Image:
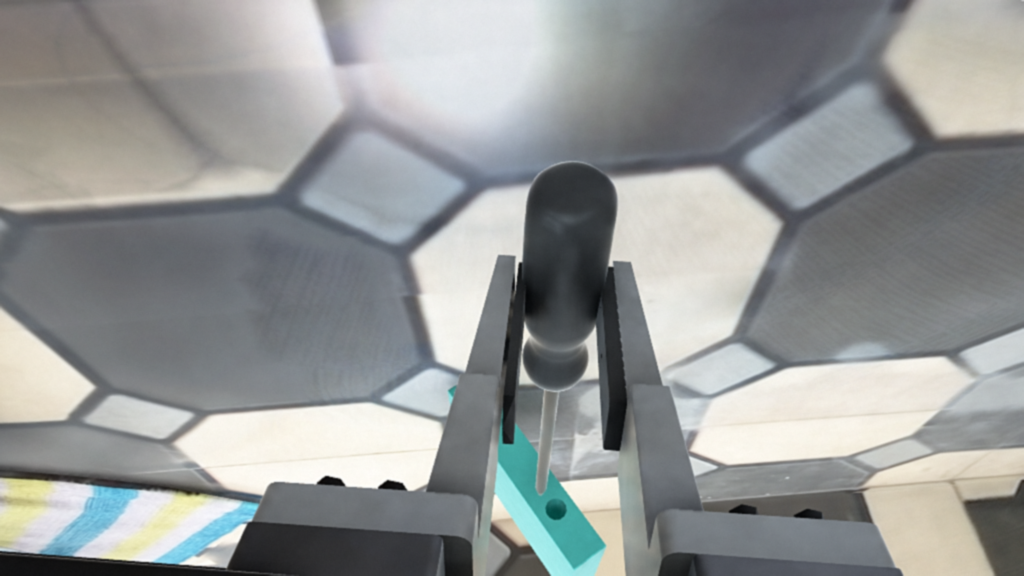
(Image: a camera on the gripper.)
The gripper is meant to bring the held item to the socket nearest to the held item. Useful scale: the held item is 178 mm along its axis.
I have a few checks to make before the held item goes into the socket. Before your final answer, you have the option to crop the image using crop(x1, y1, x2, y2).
crop(490, 450, 590, 550)
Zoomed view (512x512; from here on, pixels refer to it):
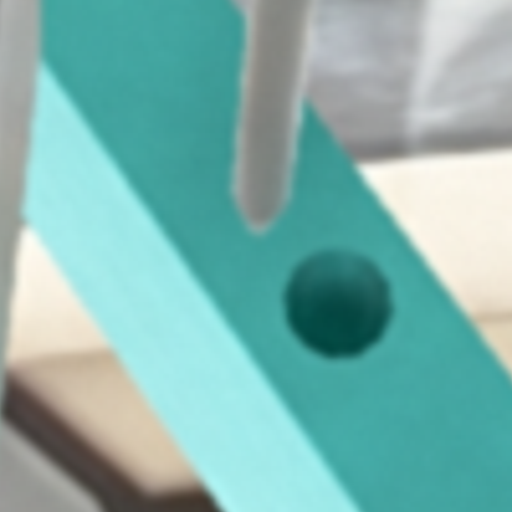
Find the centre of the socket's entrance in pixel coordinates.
(338, 302)
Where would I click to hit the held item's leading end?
(257, 226)
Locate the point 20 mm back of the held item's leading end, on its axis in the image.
(267, 137)
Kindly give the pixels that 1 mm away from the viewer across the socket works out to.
12.0
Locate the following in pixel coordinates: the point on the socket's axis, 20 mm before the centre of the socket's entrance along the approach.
(349, 226)
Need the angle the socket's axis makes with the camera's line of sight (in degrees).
17
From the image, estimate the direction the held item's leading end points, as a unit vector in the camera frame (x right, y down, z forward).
[0.00, 0.57, 0.82]
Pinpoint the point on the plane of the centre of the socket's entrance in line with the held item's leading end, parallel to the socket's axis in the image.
(250, 314)
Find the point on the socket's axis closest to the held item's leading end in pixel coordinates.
(351, 214)
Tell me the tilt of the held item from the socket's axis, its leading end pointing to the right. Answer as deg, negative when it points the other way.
-1
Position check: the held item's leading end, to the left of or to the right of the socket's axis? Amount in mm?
7.1 mm left
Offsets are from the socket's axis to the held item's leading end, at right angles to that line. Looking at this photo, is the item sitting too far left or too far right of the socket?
It's sitting too far left.
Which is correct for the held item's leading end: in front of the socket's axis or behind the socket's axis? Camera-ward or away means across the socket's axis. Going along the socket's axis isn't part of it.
In front
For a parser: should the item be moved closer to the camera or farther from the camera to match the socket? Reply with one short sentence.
It should be moved farther from the camera.
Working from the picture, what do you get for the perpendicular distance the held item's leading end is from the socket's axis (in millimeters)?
7.4
